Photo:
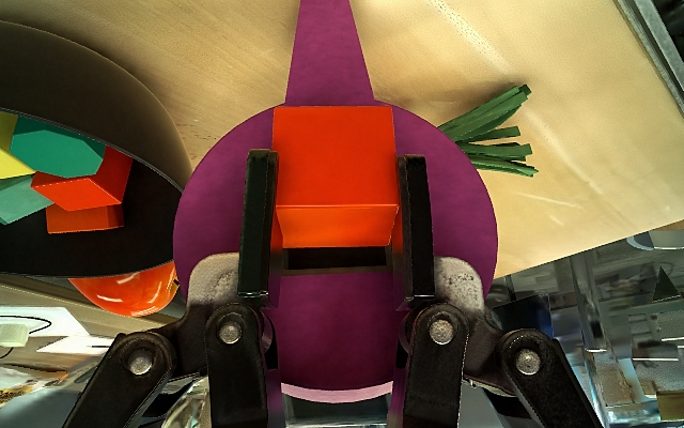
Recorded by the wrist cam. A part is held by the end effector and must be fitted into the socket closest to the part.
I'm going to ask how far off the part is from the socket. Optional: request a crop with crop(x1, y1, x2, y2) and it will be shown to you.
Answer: crop(220, 110, 420, 310)
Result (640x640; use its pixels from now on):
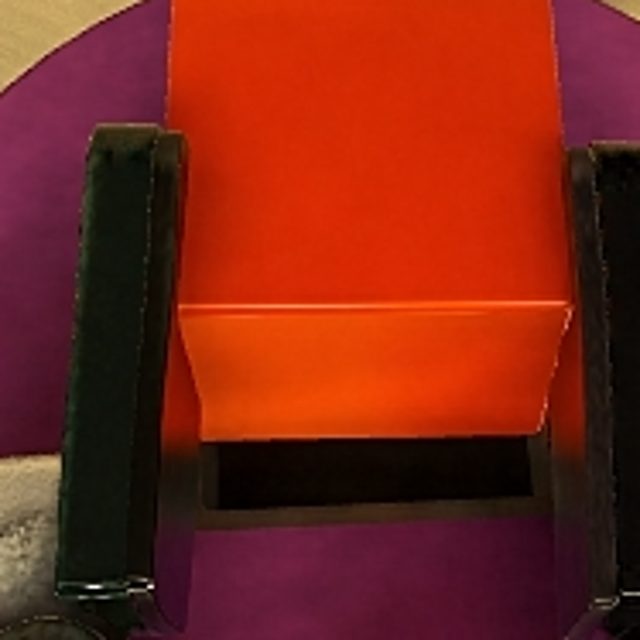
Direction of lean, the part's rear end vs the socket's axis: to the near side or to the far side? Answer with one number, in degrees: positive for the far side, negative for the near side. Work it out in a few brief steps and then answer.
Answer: Leading end at x=364, y=290
20 mm back along its center line: x=364, y=183
If it were straight, that would be at x=362, y=178
The difference has a component of 4.2 px to the near side
At about 9.87 px/mm, that's 4.2 / 9.87 = 0.4 mm
Its rear end leans asin(0.4 / 20) = 1° that way, so its leading end points to the far side
=> -1
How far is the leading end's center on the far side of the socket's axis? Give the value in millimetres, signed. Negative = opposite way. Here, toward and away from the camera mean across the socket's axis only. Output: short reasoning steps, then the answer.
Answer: Leading end at x=364, y=290, socket at x=370, y=349
Gap along the axis ≈ 9.1 mm
Pushed straight in, it lands at x=365, y=333
Its miss has a component of 16.3 px to the far side
Scale that way ≈ 8.71 px/mm
Offset = 16.3 / 8.71 = 1.9 mm
=> 1.9
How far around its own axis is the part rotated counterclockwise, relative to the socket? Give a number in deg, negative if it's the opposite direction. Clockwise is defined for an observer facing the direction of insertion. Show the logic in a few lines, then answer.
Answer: Across its leading end, its midline runs from x=197, y=293 to x=530, y=288
Matched to the socket, that would run from x=197, y=297 to x=530, y=284
So it's rolled about 2° clockwise
=> -2
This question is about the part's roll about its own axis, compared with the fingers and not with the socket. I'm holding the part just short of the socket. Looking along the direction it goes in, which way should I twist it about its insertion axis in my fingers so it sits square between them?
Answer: Clockwise
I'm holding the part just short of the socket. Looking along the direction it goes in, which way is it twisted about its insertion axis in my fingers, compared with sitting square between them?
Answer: Counterclockwise
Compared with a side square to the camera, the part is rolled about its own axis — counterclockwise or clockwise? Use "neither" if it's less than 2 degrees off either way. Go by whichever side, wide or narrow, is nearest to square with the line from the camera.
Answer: neither
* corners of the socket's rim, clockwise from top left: x=202, y=216, x=523, y=203, x=554, y=495, x=201, y=511
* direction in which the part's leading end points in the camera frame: [-0.02, 0.44, 0.90]
